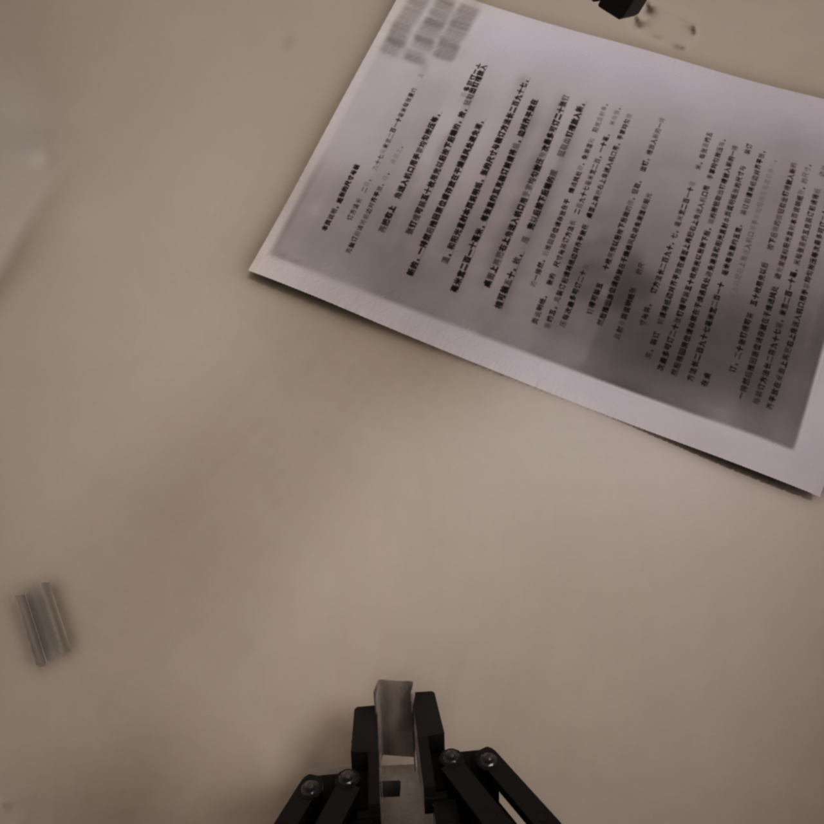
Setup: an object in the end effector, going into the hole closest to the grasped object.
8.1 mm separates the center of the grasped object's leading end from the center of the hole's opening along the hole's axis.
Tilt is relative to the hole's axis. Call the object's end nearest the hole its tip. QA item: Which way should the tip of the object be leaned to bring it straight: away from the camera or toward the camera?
The tip should be leaned 7° toward the camera.
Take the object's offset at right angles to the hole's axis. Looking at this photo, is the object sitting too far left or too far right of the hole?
It's sitting too far right.
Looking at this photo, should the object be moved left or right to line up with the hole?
It should be moved left.
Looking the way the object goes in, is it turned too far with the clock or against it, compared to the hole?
With it
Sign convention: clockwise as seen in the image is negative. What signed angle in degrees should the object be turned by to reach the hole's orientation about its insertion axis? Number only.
7
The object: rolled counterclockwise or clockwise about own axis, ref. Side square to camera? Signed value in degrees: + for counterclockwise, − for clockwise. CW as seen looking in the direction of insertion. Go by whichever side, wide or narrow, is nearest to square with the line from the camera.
-12
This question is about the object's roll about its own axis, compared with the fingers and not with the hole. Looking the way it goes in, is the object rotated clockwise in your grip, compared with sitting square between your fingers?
Yes
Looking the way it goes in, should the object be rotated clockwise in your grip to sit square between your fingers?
No
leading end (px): (398, 762)
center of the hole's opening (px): (380, 789)
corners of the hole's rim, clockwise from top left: (361, 781), (400, 780), (399, 796), (358, 798)
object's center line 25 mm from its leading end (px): (394, 693)
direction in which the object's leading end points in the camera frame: [0.05, 0.99, 0.15]
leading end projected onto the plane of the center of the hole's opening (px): (400, 786)
